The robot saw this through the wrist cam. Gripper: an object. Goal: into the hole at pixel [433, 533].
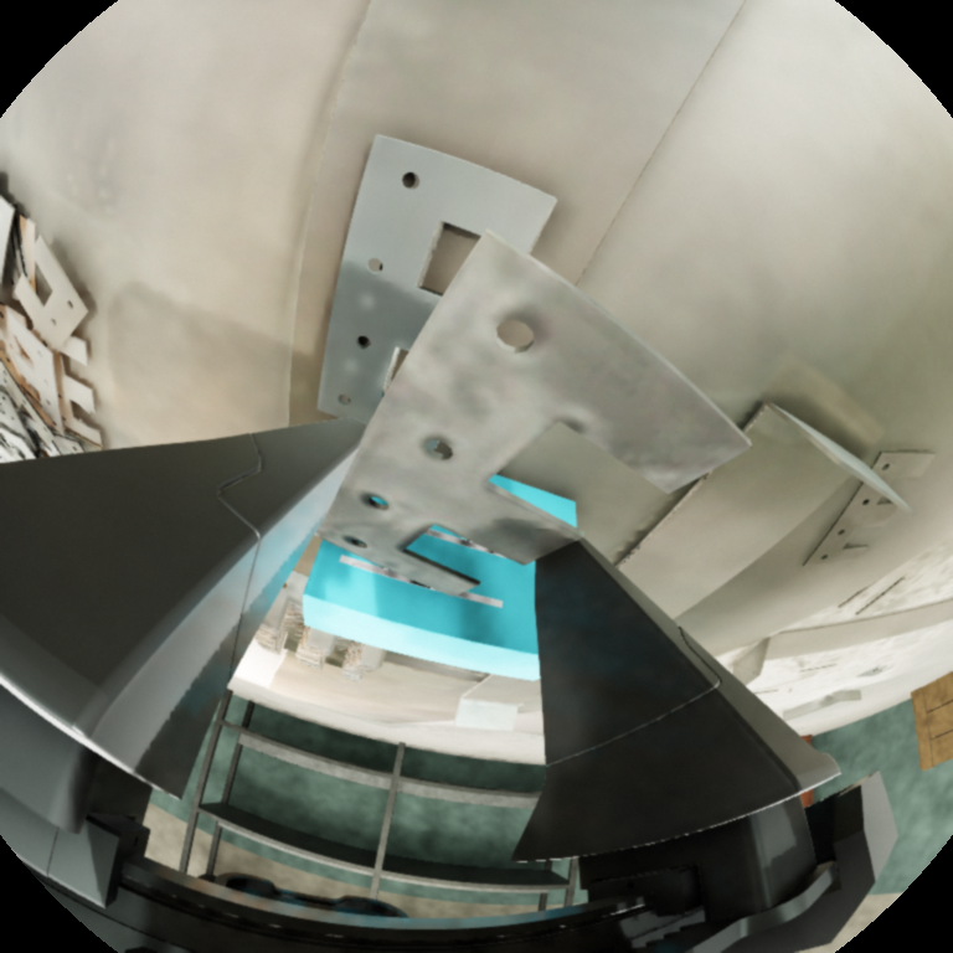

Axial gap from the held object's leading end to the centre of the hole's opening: 9 mm

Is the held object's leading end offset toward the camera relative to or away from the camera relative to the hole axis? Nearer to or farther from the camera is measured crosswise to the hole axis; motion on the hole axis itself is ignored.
Toward

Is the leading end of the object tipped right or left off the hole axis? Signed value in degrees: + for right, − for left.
-10.9

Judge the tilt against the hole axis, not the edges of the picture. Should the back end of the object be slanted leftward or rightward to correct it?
It should be slanted leftward.
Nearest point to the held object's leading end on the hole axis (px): (440, 520)
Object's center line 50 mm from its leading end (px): (458, 507)

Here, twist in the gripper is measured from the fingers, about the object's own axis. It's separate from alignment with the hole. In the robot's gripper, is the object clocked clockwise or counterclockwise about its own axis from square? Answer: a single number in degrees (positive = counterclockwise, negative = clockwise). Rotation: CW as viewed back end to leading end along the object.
-1.2

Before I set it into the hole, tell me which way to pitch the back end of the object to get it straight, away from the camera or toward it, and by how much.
Away from the camera by 4.9°
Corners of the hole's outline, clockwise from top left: (369, 510), (496, 549), (496, 554), (367, 515)
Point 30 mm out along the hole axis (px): (460, 486)
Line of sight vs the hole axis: 33.3 degrees
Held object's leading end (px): (385, 566)
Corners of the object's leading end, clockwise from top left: (315, 531), (453, 593), (452, 596), (313, 534)
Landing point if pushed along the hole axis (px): (381, 577)

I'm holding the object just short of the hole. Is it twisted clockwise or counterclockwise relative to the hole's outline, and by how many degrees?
Clockwise, 3.4 degrees.

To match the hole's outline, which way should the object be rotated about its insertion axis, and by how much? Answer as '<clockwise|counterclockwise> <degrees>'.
counterclockwise 3.4
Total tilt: 11.9 degrees
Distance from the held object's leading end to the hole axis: 27 mm
